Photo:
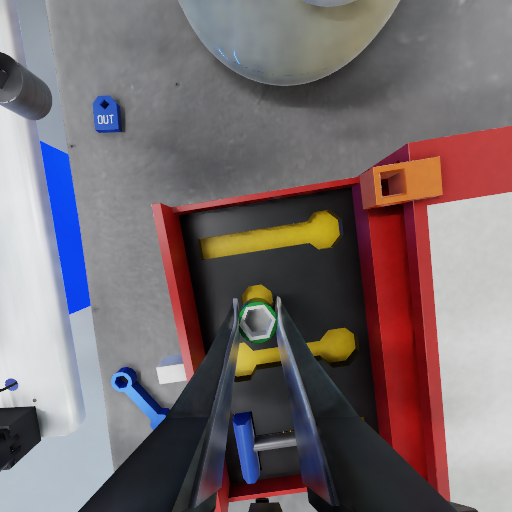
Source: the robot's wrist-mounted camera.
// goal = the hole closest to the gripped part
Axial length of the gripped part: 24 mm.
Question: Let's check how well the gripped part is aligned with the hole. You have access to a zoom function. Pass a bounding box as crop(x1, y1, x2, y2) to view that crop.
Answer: crop(200, 260, 300, 360)
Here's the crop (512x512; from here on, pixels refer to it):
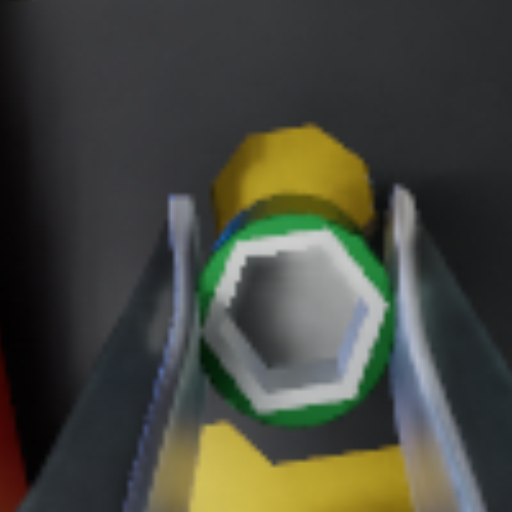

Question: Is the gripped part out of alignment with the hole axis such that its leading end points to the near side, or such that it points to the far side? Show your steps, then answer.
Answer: Leading end at (293, 276)
20 mm back along its center line: (293, 310)
If it were straight, that would be at (293, 351)
The difference has a component of 38.5 px to the near side
At about 8.7 px/mm, that's 38.5 / 8.7 = 4.4 mm
Its rear end leans asin(4.4 / 20) = 13° that way, so its leading end points to the far side
So: Far side

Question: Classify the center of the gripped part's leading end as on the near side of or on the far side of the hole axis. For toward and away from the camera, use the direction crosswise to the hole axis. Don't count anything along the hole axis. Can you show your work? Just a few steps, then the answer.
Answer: Leading end at (293, 276), hole at (292, 208)
Gap along the axis ≈ 16.2 mm
Pushed straight in, it lands at (292, 232)
Its miss has a component of 23.9 px to the far side
Scale that way ≈ 6.42 px/mm
Offset = 23.9 / 6.42 = 3.7 mm
So: Far side

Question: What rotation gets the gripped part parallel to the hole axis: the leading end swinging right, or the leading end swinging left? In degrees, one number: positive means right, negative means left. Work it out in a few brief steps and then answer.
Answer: Leading end at (293, 276)
20 mm back along its center line: (293, 310)
If it were straight, that would be at (293, 351)
The difference has a component of 0.4 px right
At about 9.01 px/mm, that's 0.4 / 9.01 = 0.0 mm
Its rear end leans asin(0.0 / 20) = 0° that way
So: 0
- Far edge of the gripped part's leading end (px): (293, 363)
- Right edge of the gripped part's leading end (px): (375, 275)
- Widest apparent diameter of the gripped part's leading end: 171 px
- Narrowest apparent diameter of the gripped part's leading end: 164 px
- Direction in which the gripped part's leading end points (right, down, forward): [0.00, 0.14, 0.99]
